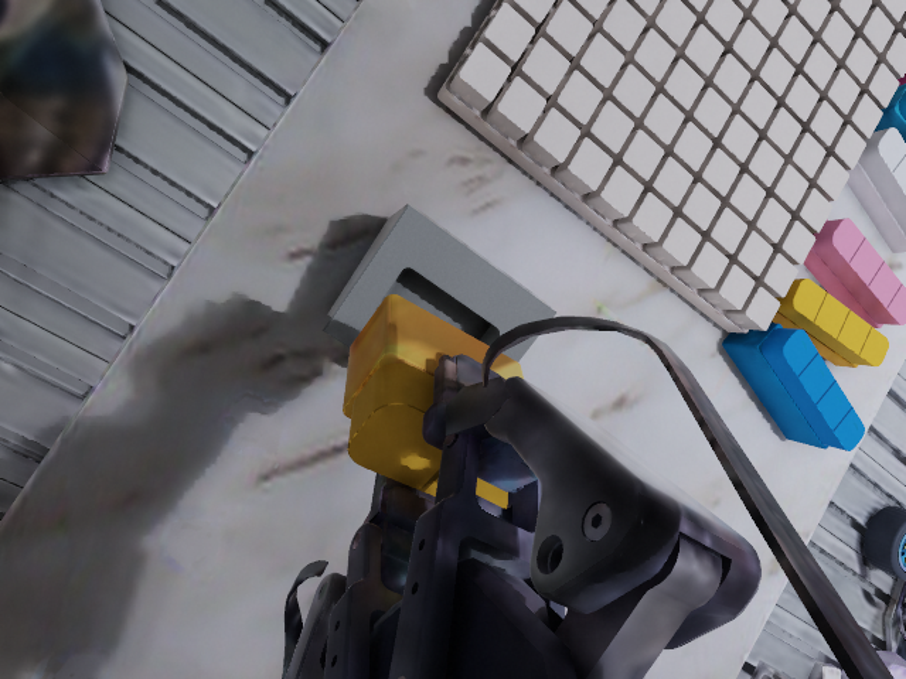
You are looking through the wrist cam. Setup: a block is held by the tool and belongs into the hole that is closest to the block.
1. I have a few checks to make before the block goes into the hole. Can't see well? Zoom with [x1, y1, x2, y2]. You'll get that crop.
[220, 120, 580, 480]
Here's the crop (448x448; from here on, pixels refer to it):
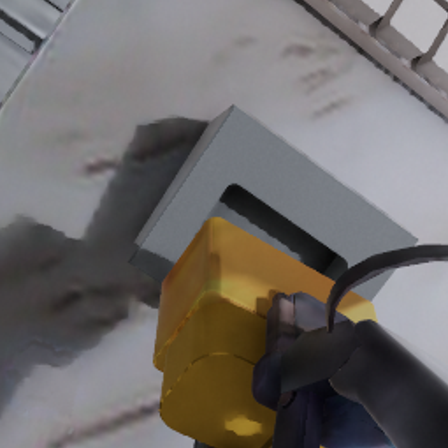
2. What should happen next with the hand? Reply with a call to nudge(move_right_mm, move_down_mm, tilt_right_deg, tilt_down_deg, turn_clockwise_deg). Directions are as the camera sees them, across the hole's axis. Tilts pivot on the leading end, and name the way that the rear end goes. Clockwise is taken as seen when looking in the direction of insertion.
nudge(2.5, 7.9, -1, -18, 2)
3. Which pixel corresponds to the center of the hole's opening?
(271,253)
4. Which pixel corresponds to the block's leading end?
(270,297)
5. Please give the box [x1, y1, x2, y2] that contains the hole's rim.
[188, 179, 351, 322]
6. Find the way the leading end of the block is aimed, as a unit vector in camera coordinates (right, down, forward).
[-0.07, -0.56, 0.83]
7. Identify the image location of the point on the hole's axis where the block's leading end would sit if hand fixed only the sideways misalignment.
(278,320)
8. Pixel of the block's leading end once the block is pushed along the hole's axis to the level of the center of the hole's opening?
(265,236)
